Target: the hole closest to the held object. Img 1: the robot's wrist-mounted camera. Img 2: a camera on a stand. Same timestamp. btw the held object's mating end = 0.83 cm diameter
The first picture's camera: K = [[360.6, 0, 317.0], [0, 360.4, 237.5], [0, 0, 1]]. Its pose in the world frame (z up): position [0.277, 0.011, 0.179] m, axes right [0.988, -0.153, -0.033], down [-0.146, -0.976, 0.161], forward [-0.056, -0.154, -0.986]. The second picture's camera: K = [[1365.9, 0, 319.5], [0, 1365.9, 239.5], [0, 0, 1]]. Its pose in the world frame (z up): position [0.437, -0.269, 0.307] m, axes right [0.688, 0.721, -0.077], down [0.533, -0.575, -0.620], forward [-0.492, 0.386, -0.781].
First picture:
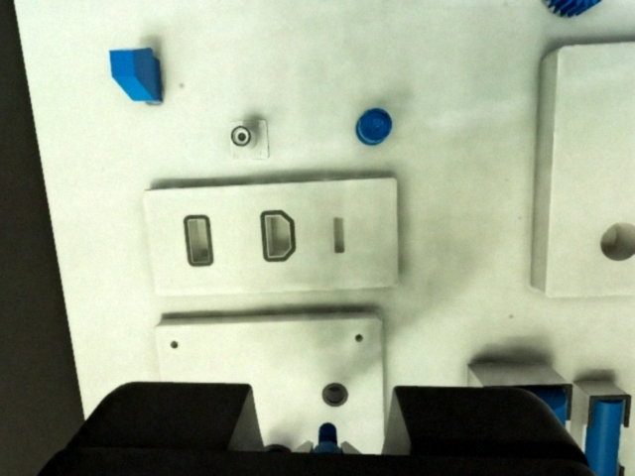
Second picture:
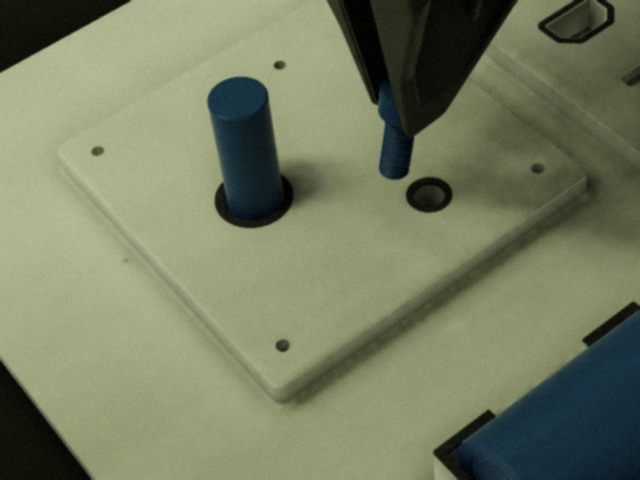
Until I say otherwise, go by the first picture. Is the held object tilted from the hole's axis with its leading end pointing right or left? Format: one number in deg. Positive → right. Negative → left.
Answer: 1

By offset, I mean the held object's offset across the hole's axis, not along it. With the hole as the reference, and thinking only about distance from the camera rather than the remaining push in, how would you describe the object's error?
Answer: Further from the camera than the target

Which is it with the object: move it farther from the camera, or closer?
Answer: Move it closer to the camera, 9.1 mm.

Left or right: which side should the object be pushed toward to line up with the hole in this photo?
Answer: right

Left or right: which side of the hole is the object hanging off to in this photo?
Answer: left

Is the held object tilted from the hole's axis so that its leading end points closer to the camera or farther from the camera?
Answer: farther

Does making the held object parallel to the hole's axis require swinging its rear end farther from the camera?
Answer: yes
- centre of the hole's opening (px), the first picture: (335, 395)
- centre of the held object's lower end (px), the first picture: (327, 430)
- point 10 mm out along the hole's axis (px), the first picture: (335, 407)
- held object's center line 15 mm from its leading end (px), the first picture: (327, 449)
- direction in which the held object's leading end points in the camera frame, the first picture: [0.04, 0.02, 1.00]
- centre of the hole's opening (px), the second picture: (429, 194)
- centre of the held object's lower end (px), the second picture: (393, 169)
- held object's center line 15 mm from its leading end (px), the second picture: (399, 127)
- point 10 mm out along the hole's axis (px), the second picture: (428, 170)
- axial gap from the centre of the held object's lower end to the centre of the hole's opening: 13.9 mm
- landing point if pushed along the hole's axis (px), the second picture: (395, 202)
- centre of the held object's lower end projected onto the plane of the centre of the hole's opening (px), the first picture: (327, 411)
